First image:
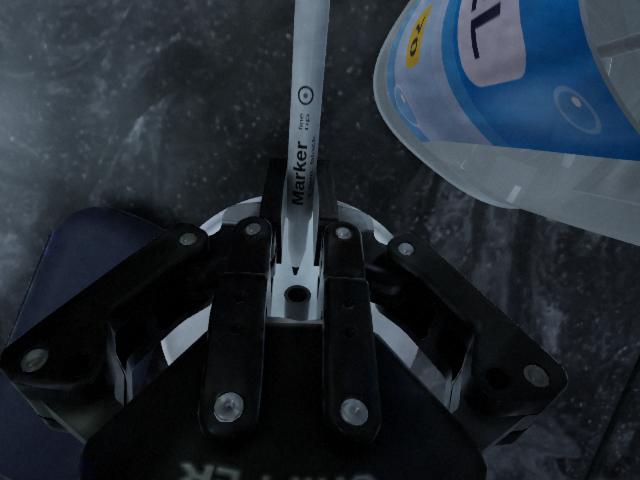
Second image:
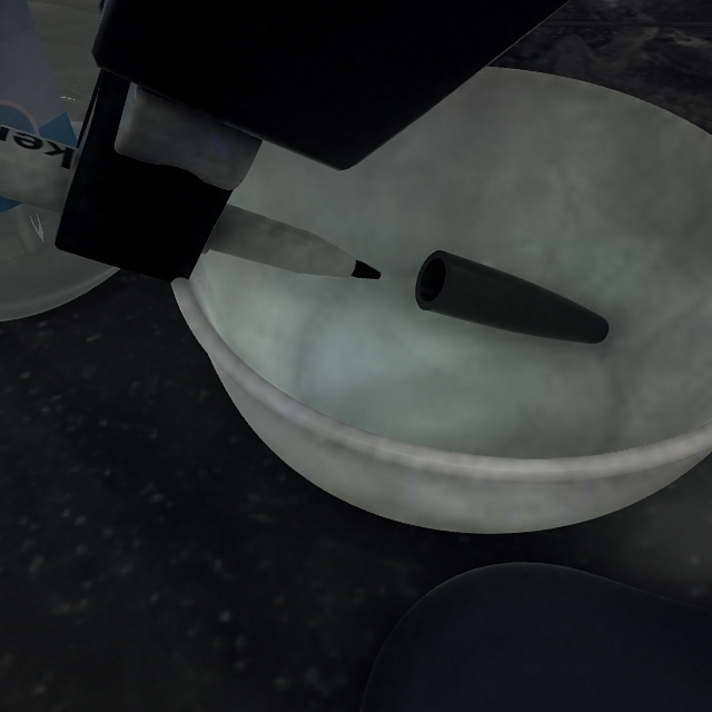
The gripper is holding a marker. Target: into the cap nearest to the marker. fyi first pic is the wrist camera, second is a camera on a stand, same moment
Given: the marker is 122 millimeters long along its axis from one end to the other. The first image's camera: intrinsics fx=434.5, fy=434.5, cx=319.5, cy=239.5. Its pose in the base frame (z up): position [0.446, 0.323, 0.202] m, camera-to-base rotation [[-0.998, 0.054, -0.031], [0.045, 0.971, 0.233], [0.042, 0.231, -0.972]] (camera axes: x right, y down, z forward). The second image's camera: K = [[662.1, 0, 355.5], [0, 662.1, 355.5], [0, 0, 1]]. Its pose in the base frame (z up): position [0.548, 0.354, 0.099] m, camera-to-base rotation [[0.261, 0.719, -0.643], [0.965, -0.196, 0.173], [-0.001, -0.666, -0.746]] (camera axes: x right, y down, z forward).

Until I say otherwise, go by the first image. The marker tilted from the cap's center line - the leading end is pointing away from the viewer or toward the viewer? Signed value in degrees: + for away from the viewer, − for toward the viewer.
0
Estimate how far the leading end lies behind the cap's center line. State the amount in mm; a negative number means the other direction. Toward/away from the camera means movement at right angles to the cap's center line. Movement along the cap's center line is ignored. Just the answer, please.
2
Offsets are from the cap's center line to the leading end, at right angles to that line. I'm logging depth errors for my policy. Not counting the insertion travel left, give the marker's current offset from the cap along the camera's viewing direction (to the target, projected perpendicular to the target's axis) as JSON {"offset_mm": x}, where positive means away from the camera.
{"offset_mm": 2}
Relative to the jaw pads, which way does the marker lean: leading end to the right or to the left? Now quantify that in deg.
1° left
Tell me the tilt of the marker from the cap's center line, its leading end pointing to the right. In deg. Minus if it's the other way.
-1
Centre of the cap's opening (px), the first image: [297, 294]
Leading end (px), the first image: [295, 274]
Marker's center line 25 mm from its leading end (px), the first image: [297, 233]
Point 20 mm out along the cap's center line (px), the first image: [299, 264]
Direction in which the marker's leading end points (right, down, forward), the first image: [-0.08, 0.75, 0.65]
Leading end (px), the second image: [381, 276]
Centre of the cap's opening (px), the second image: [432, 280]
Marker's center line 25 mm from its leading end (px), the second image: [264, 240]
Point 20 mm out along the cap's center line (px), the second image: [348, 254]
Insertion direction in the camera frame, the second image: [0.87, 0.20, 0.44]
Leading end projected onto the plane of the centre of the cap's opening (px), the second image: [430, 290]
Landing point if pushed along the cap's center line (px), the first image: [294, 292]
